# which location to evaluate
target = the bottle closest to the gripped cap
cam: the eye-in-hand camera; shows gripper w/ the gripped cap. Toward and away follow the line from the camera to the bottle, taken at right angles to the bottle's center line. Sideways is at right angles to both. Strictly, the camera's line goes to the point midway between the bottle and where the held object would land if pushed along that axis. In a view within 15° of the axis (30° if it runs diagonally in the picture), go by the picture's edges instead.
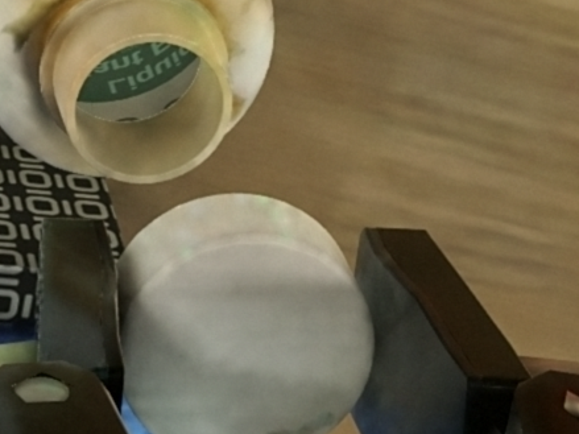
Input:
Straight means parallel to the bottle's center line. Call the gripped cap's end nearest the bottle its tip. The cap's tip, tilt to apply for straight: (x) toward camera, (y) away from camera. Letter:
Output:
x
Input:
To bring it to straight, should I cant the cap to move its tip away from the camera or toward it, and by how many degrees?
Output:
Tip toward the camera, 9°
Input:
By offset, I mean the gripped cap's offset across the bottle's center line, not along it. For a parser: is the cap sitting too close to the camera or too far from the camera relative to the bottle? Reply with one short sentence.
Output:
It is too far from the camera.
